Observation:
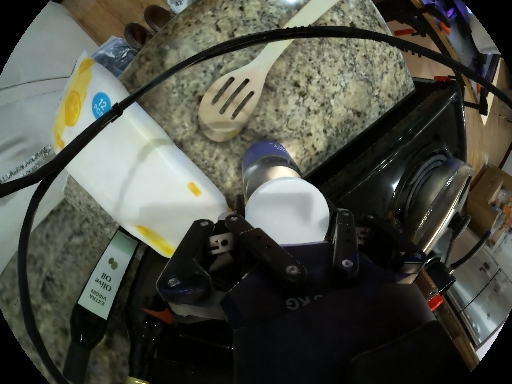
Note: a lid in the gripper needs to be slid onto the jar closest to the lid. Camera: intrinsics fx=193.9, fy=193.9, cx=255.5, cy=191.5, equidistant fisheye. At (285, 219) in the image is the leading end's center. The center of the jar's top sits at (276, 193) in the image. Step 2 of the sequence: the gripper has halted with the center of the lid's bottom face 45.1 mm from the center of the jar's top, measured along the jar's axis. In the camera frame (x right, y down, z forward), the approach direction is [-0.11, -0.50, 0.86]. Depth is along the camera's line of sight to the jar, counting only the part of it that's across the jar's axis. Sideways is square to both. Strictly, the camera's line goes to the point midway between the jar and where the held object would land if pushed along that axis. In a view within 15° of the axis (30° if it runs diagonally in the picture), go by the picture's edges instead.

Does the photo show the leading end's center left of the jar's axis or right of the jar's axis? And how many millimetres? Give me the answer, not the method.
Left, 0.2 mm
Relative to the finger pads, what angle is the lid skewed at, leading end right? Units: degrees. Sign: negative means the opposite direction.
0
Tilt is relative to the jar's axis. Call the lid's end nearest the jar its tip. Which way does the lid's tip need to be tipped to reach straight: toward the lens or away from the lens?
Toward the lens, by 19°.
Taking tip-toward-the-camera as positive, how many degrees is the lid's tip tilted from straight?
-19 degrees
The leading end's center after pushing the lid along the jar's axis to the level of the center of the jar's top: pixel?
(275, 190)
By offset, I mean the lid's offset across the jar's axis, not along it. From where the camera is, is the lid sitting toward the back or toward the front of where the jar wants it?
front
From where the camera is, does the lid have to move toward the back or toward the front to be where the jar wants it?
back
